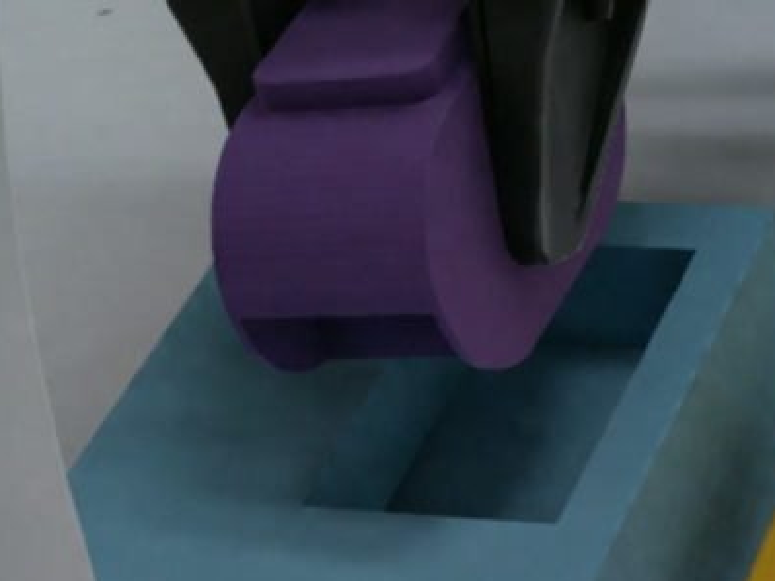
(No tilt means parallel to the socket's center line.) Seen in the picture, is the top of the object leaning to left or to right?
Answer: left
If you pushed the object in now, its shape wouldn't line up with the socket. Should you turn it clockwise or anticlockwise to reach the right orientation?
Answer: Turn it anticlockwise.
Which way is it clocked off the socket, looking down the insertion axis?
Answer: Clockwise
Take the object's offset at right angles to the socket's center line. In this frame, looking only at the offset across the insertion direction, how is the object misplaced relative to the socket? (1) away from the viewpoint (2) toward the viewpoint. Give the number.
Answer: 1
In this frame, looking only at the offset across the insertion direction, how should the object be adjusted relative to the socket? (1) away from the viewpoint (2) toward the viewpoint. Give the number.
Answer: 2
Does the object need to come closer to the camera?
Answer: Yes.
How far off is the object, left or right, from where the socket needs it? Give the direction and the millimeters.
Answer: 3.4 mm left
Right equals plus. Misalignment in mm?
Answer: -3.4 mm
